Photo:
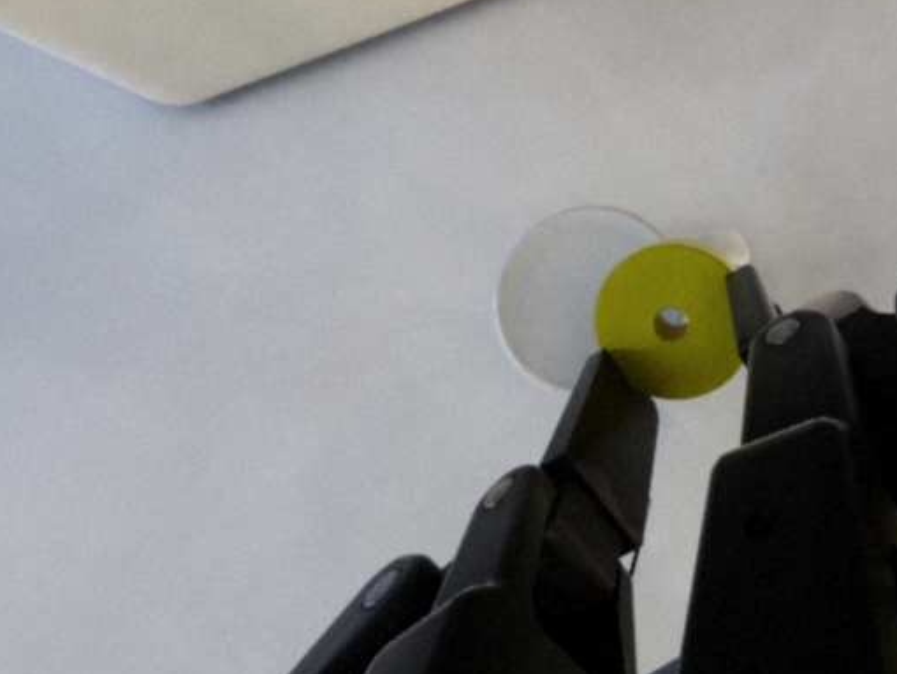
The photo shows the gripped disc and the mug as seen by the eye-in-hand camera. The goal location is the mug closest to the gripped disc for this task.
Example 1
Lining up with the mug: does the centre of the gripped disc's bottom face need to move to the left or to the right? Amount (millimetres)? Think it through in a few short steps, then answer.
Bottom at (676, 310), mug at (591, 296)
Gap along the axis ≈ 37.9 mm
Pushed straight on, it lands at (670, 324)
Its miss has a component of 80.0 px to the right
Scale that way ≈ 3.06 px/mm
Offset = 80.0 / 3.06 = 26.1 mm
Answer: 26.1 mm left
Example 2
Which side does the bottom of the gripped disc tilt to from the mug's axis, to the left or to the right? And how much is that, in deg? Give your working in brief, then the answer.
Bottom at (676, 310)
10 mm back along its center line: (672, 323)
If it were straight, that would be at (678, 304)
The difference has a component of 6.7 px to the left
At about 4.42 px/mm, that's 6.7 / 4.42 = 1.5 mm
Its back end leans asin(1.5 / 10) = 9° that way, so its bottom points to the right
Answer: 9° right
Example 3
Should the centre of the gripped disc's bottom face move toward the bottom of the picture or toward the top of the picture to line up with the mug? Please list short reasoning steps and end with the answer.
Bottom at (676, 310), mug at (591, 296)
Gap along the axis ≈ 37.9 mm
Pushed straight on, it lands at (670, 324)
Its miss has a component of 28.5 px toward the bottom of the picture
Scale that way ≈ 3.08 px/mm
Offset = 28.5 / 3.08 = 9.3 mm
Answer: up
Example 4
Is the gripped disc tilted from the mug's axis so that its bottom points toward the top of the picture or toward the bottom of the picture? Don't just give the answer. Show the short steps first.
Bottom at (676, 310)
10 mm back along its center line: (672, 323)
If it were straight, that would be at (678, 304)
The difference has a component of 18.0 px toward the bottom of the picture
At about 4.46 px/mm, that's 18.0 / 4.46 = 4.0 mm
Its back end leans asin(4.0 / 10) = 24° that way, so its bottom points toward the top of the picture
Answer: up
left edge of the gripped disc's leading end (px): (605, 306)
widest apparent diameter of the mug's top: 163 px
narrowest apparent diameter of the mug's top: 155 px
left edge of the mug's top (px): (510, 295)
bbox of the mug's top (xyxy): [510, 220, 670, 378]
